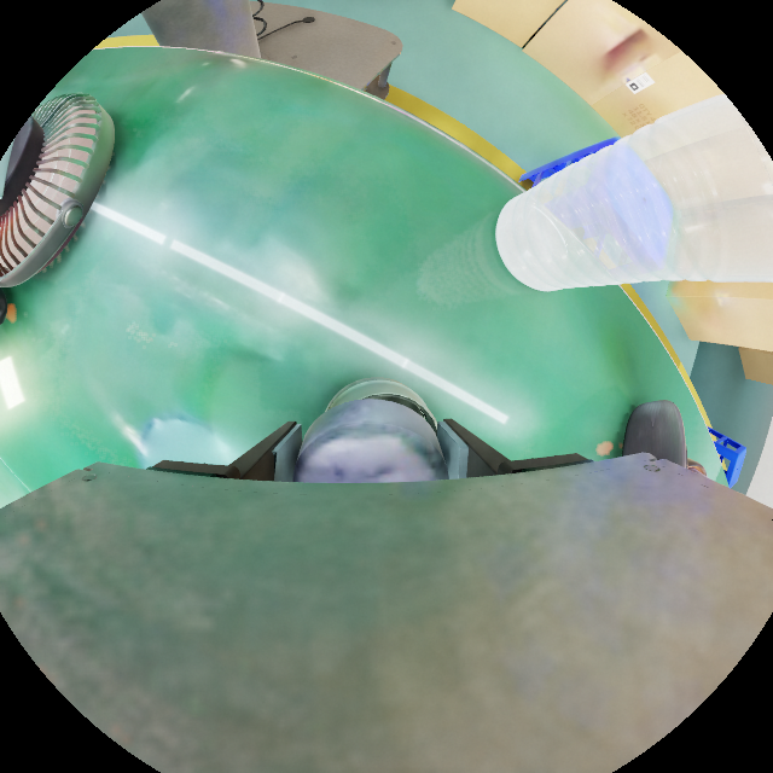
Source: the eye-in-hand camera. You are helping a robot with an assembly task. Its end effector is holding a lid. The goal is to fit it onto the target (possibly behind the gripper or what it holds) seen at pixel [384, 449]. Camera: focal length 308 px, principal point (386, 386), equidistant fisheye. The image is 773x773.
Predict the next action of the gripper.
Tilt the lid's rear end 11° right and 11° to the near side, pivoting on its leading end. Move the lid 7.8 mm right and 2.7 mm to the far side. Then push it straight on.
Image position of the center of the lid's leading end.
(370, 461)
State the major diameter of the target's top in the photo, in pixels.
119 px
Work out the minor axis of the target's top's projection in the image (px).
108 px
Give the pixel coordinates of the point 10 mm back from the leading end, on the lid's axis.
(370, 476)
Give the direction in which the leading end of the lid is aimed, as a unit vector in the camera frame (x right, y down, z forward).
[-0.05, -0.42, 0.91]
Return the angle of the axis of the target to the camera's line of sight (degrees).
24°
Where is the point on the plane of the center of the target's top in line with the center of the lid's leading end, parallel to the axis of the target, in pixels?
(367, 450)
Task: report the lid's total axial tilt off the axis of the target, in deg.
16°
